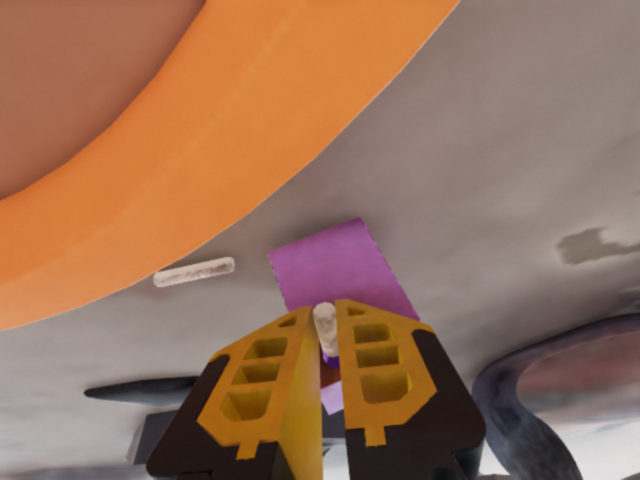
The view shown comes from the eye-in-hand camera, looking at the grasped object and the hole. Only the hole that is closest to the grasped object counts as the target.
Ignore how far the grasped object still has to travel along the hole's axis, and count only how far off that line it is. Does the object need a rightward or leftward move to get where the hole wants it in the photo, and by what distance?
Rightward, 1.6 mm
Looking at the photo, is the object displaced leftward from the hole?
Yes
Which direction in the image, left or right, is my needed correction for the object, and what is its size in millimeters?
Right, 1.6 mm
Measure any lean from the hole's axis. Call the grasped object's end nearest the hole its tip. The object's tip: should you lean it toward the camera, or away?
away
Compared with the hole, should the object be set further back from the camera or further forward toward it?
Further forward
